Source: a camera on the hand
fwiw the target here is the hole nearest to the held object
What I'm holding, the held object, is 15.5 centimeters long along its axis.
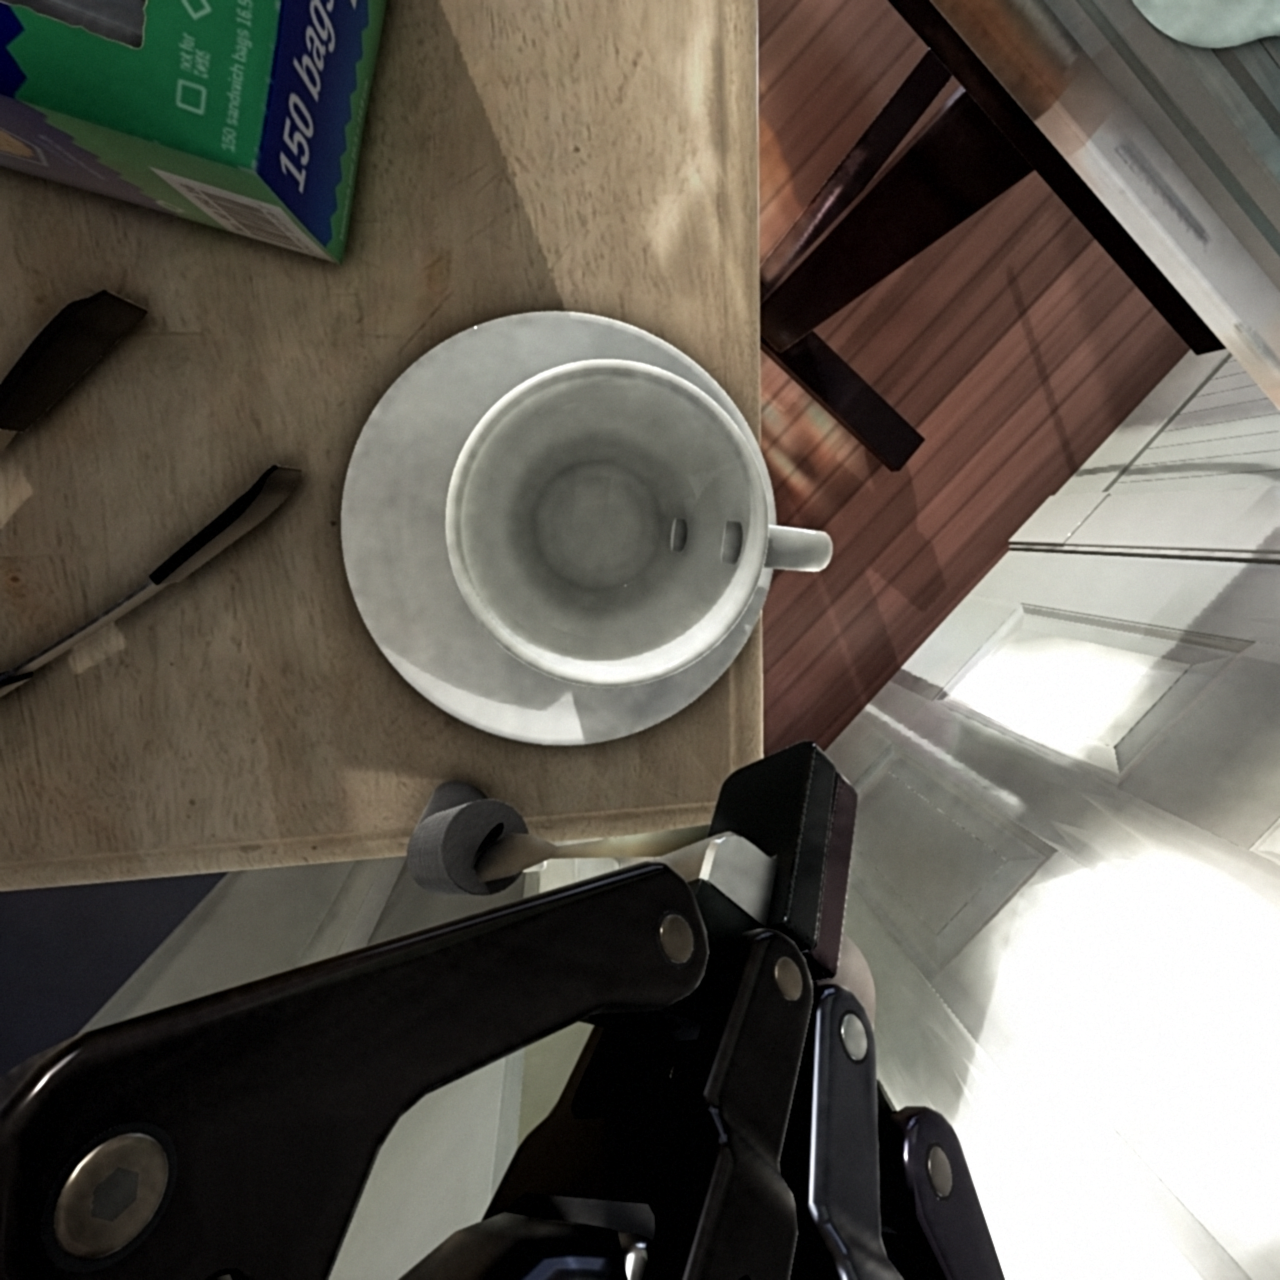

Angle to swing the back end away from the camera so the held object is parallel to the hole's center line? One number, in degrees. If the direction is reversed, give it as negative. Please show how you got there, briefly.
If it were straight, the held object would be seen about 19° from end-on
It's seen about 19° from end-on
Its back end leans 19 - 19 = 0°
Final answer: 0
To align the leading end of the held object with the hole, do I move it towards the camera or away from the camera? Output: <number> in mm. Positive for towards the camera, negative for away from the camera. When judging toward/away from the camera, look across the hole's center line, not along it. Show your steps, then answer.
Leading end at (479, 858), hole at (487, 846)
Gap along the axis ≈ 3.3 mm
Pushed straight in, it lands at (476, 859)
Its miss has a component of 12.1 px towards the camera
Scale that way ≈ 2.7 px/mm
Offset = 12.1 / 2.7 = 4.5 mm
Final answer: -4.5
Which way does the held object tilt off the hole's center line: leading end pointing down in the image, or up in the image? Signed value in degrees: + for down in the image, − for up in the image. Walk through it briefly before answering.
Leading end at (479, 858)
50 mm back along its center line: (536, 853)
If it were straight, that would be at (537, 852)
The difference has a component of 1.5 px down in the image
At about 3.55 px/mm, that's 1.5 / 3.55 = 0.4 mm
Its back end leans asin(0.4 / 50) = 0° that way
Final answer: 0
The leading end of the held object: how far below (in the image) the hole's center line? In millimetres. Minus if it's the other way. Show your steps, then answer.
Leading end at (479, 858), hole at (487, 846)
Gap along the axis ≈ 3.3 mm
Pushed straight in, it lands at (476, 859)
Its miss has a component of 11.4 px down in the image
Scale that way ≈ 2.88 px/mm
Offset = 11.4 / 2.88 = 4.0 mm
Final answer: +4.0
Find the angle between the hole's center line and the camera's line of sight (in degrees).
20
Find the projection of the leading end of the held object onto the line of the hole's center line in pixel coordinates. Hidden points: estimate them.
(491, 845)
